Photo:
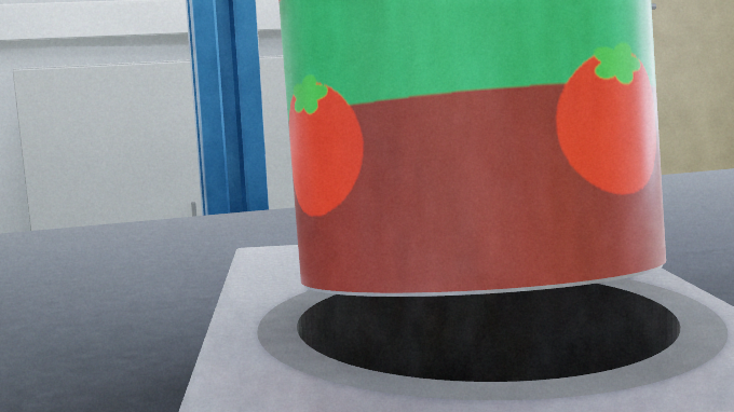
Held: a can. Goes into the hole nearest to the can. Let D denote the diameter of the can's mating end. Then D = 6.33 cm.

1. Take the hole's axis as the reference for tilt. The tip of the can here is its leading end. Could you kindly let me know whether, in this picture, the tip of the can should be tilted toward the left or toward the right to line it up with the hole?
The tip should be tilted toward the left.
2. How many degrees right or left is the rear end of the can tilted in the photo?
3° left.
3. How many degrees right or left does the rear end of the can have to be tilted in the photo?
3° right.
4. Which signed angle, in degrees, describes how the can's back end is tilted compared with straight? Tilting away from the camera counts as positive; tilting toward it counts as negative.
+7°
